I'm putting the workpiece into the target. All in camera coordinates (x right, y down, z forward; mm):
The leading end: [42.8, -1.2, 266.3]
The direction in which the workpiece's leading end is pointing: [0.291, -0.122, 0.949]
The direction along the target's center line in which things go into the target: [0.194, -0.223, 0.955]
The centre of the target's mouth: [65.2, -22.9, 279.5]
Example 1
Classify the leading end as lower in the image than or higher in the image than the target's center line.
lower

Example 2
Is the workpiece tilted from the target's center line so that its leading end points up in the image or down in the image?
down

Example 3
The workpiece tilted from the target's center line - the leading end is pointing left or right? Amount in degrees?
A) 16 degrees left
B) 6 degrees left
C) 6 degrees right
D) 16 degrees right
C

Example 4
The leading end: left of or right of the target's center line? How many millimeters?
left, 19 mm
